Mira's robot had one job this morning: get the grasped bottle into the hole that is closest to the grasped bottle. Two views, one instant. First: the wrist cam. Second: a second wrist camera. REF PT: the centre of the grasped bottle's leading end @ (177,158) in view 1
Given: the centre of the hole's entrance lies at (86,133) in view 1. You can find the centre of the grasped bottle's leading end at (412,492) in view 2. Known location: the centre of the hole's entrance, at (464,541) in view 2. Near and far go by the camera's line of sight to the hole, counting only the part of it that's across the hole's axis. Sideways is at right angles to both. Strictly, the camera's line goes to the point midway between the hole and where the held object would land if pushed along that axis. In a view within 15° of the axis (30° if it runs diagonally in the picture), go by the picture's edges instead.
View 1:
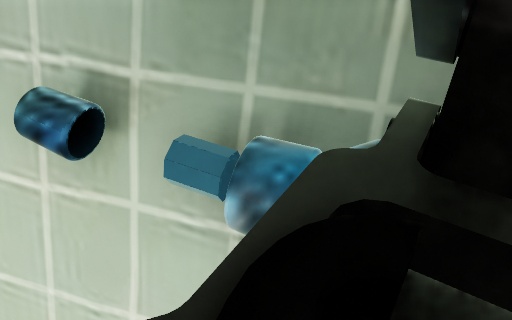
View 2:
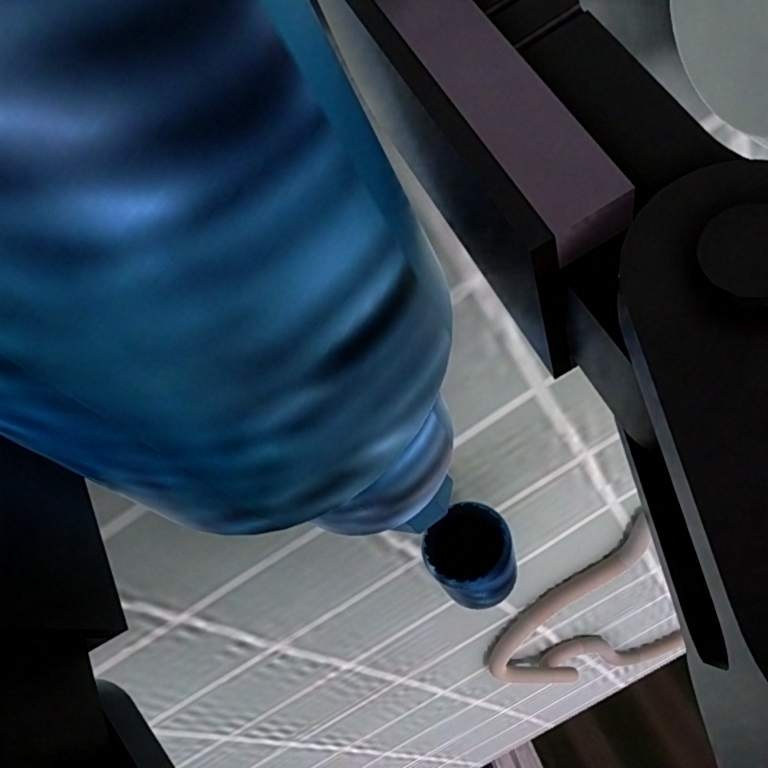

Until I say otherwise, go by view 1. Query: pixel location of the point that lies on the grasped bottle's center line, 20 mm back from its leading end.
(240,180)
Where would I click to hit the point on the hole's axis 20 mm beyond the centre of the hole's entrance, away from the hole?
(143,158)
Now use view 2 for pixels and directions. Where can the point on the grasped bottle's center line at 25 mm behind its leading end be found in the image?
(358,438)
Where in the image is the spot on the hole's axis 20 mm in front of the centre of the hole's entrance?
(445,501)
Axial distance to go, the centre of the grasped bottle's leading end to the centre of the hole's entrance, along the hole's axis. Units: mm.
30.8 mm
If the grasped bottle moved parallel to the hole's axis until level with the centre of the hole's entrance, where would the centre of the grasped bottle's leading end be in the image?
(447,556)
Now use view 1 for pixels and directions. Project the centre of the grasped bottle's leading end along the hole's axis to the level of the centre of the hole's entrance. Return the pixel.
(86,120)
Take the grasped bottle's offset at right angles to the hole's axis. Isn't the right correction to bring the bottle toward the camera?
No
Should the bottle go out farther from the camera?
Yes
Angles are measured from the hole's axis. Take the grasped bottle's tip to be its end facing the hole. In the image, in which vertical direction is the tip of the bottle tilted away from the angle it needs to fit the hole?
Down
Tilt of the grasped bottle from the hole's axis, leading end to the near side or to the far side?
far side
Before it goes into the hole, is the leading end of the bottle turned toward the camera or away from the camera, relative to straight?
away
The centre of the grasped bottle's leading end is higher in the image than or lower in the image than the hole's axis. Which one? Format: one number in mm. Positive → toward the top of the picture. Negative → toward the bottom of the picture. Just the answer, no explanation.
+3.6
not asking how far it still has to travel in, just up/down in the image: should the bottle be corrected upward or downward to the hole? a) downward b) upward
a
